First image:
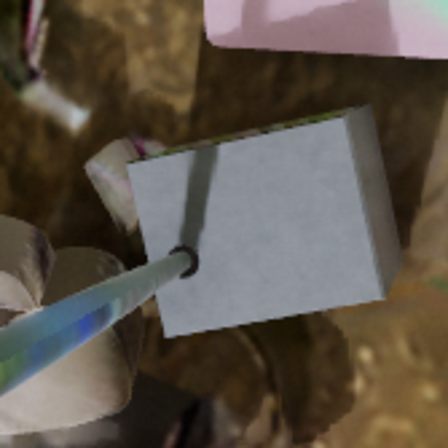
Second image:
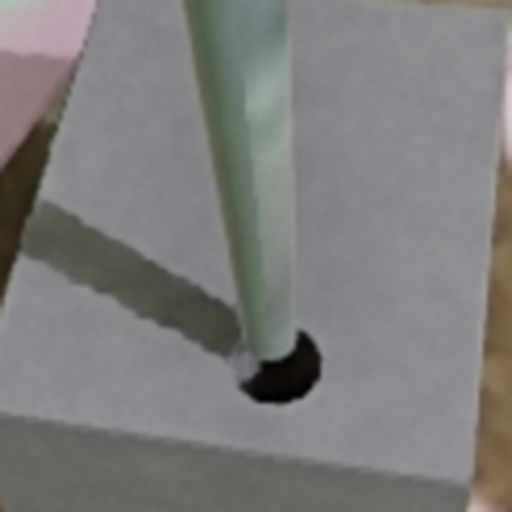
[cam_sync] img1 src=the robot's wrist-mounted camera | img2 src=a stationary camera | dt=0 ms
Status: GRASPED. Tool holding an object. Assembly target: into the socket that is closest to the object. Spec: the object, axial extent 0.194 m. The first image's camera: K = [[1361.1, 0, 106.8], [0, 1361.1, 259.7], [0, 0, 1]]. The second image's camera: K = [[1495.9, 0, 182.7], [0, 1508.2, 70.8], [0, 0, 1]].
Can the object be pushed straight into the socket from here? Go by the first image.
Yes. It's lined up and straight, so push it straight in.
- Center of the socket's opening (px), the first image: [183, 261]
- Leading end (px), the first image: [182, 261]
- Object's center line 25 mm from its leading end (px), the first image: [148, 281]
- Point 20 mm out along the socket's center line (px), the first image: [156, 279]
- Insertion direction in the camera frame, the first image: [0.28, -0.15, 0.95]
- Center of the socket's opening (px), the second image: [275, 362]
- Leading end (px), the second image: [269, 337]
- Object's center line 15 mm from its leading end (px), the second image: [257, 199]
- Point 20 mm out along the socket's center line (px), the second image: [266, 181]
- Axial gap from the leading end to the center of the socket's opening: 2 mm
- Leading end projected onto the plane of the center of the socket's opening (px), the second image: [270, 355]
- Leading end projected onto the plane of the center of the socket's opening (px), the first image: [185, 259]
